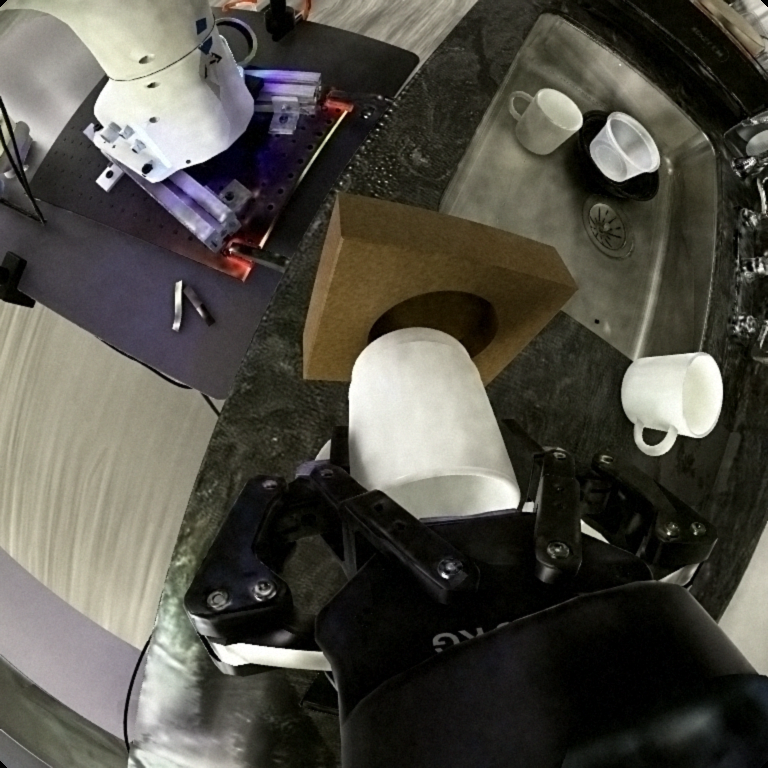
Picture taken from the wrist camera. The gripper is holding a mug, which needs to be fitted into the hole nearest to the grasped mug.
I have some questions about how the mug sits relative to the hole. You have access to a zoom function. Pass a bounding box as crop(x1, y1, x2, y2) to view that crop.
crop(210, 240, 570, 600)
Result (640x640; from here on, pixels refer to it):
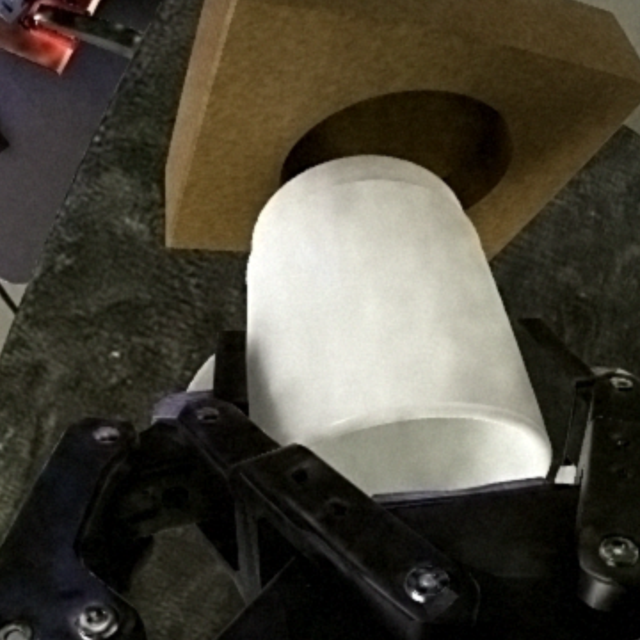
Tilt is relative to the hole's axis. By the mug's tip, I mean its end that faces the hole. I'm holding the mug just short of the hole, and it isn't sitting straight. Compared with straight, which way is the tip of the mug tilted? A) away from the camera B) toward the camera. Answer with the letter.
A
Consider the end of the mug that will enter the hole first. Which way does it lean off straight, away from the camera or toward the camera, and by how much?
Away from the camera, 18°
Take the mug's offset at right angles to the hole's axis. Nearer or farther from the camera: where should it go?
nearer
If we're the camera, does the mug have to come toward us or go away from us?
toward us
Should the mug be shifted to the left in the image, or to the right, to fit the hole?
It should be shifted to the right.
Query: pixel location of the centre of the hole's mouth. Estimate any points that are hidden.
x=399, y=173
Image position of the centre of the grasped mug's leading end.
x=359, y=242
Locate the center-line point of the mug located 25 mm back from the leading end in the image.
x=370, y=300
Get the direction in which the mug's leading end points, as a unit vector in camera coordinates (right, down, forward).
[-0.06, -0.67, 0.74]
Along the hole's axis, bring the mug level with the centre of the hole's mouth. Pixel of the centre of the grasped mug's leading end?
x=350, y=196
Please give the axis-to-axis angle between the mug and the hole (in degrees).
18
